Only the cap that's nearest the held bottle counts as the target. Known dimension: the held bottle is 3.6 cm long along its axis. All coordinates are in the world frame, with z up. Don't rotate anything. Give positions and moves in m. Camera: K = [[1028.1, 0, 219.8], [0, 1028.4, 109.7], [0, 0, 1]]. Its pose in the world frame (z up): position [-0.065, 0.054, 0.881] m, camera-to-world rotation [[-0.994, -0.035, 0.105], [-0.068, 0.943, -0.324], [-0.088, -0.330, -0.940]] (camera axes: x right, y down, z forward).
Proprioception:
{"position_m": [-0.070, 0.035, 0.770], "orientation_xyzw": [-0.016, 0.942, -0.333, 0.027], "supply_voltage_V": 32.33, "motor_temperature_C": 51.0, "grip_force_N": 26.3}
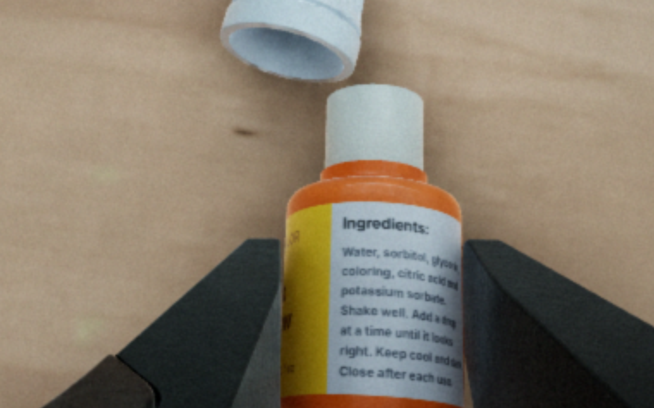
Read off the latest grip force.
26.3 N
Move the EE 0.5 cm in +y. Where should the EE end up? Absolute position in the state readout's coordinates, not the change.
[-0.070, 0.040, 0.770]
